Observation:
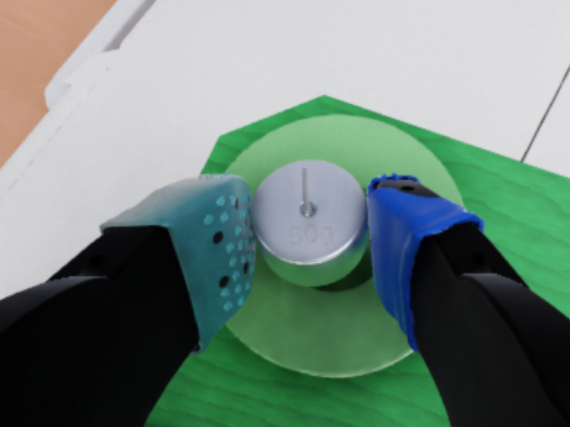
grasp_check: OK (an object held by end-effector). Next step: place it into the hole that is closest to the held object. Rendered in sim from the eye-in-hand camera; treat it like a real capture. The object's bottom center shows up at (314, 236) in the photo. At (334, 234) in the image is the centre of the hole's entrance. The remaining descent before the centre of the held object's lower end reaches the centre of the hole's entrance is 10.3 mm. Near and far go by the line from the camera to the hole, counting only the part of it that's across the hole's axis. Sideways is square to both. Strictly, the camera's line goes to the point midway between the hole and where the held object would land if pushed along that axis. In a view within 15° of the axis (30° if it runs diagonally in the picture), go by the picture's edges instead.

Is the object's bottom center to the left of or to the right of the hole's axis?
left

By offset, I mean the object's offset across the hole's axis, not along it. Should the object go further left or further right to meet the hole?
right

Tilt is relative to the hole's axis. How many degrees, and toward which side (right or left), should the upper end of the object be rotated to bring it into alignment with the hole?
3.5° to the left

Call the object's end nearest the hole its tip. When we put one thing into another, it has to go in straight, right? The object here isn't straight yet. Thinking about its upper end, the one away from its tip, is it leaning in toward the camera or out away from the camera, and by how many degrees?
Out away from the camera, 7.1 degrees.

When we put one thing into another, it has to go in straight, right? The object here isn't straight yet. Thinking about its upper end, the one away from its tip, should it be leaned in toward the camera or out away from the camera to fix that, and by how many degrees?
In toward the camera, 7.1 degrees.

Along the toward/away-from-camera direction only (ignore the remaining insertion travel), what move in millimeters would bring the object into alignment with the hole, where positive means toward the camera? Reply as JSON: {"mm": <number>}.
{"mm": -2.0}
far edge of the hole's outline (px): (316, 183)
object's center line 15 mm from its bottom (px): (308, 208)
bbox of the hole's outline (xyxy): [276, 180, 391, 291]
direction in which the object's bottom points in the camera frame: [-0.01, 0.45, 0.89]
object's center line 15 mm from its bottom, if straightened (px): (306, 217)
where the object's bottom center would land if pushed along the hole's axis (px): (319, 248)
